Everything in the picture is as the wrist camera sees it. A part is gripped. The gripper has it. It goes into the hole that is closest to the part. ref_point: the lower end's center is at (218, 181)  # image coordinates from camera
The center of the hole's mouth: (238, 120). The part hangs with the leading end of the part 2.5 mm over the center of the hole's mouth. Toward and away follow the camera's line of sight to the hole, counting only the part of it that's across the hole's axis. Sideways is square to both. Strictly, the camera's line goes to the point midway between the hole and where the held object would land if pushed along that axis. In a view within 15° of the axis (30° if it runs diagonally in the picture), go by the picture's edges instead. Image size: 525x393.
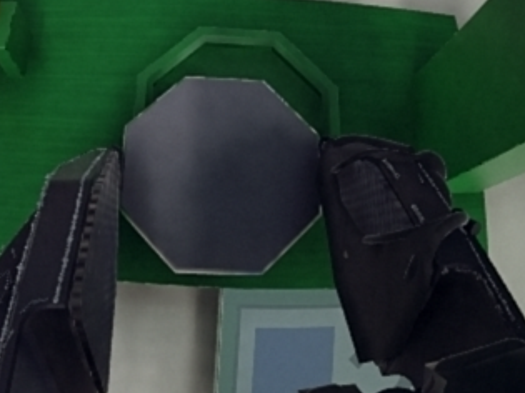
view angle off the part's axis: 13°
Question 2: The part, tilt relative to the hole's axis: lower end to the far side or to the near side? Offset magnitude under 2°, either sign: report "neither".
neither
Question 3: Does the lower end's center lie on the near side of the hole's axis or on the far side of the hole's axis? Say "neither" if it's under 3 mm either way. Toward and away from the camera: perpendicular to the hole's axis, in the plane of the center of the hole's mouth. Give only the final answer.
near side
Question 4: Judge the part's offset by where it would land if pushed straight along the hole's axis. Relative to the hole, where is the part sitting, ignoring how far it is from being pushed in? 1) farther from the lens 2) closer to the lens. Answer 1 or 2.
2
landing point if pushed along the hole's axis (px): (217, 183)
